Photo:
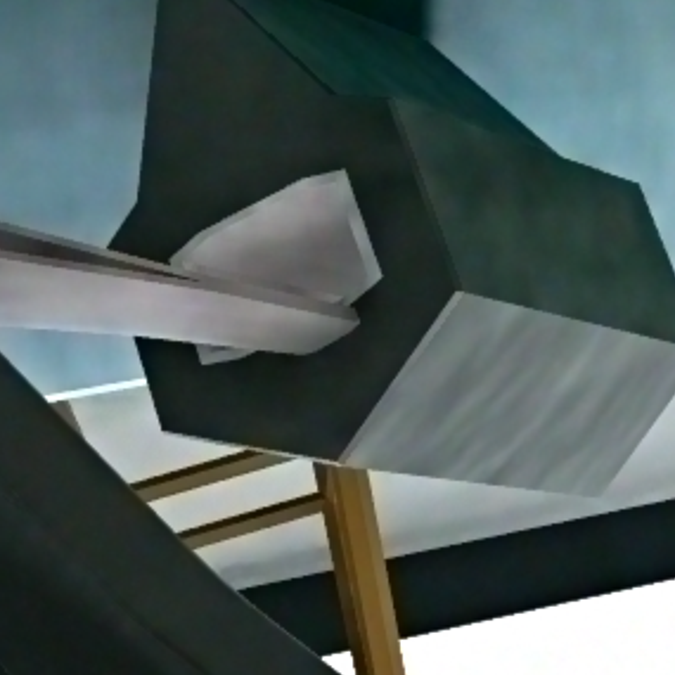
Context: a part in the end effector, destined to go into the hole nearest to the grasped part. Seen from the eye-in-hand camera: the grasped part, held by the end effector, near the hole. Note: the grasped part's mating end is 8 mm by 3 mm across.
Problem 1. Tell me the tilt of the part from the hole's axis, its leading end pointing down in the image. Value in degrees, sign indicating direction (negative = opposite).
-1

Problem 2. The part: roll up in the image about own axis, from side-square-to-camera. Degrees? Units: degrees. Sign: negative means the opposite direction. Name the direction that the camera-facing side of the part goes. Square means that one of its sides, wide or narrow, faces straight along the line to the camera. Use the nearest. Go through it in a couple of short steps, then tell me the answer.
Across its leading end, its midline runs from (325, 321) to (332, 342)
Square to the camera, that would run from (330, 320) to (327, 343)
So it's rolled about 33° up in the image
Answer: 33

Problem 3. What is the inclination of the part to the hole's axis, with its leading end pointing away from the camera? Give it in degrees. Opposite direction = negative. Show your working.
If it were straight, the part would be seen about 31° from end-on
It's seen about 36° from end-on
Its back end leans 36 - 31 = 5° farther from the camera, so its leading end points closer to the camera
Answer: -5

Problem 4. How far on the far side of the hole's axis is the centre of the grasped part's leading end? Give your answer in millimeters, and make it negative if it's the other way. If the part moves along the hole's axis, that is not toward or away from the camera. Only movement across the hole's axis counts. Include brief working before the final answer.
Leading end at (328, 331), hole at (272, 268)
Gap along the axis ≈ 0.3 mm
Pushed straight in, it lands at (331, 332)
Its miss has a component of 70.3 px closer to the camera
Scale that way ≈ 12.42 px/mm
Offset = 70.3 / 12.42 = 5.7 mm
Answer: -5.7

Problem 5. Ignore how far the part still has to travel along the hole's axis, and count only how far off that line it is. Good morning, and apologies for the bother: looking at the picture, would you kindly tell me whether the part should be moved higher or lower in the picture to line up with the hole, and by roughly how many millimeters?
Higher, by 3.5 mm

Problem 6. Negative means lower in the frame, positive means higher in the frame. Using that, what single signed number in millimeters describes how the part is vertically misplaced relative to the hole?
-3.5 mm
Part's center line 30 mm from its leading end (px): (38, 284)
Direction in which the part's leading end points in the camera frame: [0.69, 0.18, 0.70]
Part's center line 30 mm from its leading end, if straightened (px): (75, 280)
